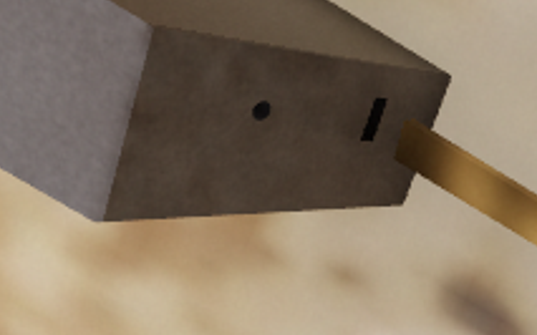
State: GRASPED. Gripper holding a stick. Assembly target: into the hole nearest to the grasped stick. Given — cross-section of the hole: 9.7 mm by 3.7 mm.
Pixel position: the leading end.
[404, 139]

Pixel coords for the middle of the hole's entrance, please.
[374, 119]

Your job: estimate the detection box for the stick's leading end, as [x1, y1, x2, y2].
[393, 119, 414, 159]

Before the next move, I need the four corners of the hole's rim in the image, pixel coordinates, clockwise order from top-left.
[375, 97], [388, 98], [372, 141], [360, 140]

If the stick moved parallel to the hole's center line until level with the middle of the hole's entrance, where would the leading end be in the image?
[381, 125]

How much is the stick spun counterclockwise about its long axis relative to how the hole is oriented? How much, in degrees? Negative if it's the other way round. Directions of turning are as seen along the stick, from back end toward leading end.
7

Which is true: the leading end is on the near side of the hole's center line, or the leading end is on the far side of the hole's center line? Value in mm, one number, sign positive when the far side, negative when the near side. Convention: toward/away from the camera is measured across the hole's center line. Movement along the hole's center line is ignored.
3.2

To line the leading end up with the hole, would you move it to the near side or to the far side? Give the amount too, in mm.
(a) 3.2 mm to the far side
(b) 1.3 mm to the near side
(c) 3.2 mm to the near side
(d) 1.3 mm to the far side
c
